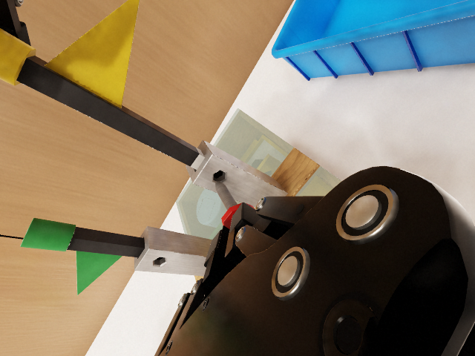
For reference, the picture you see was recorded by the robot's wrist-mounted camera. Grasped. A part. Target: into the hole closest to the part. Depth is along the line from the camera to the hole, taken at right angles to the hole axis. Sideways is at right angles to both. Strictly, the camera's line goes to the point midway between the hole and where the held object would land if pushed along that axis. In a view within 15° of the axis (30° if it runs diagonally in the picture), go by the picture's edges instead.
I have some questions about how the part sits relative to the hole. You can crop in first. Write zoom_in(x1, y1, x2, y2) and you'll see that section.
zoom_in(170, 120, 270, 220)
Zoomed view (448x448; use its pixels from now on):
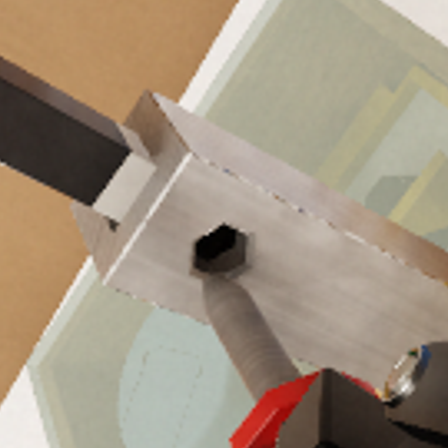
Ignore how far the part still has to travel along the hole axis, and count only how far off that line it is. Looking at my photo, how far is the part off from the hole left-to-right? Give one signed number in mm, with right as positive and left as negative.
-2.7 mm
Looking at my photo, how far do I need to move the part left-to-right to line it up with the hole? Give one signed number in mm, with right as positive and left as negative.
+2.7 mm
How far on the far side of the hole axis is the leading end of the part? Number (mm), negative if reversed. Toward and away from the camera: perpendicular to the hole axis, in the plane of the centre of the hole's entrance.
1.6
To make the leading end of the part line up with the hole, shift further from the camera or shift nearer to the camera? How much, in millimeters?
nearer, 1.6 mm
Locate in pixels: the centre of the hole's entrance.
(222,254)
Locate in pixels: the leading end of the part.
(214,282)
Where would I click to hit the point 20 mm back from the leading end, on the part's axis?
(276,385)
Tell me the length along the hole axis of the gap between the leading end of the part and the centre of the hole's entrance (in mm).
1.9 mm
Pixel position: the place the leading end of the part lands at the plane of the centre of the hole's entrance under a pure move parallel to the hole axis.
(209,274)
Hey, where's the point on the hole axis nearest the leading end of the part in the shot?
(227,262)
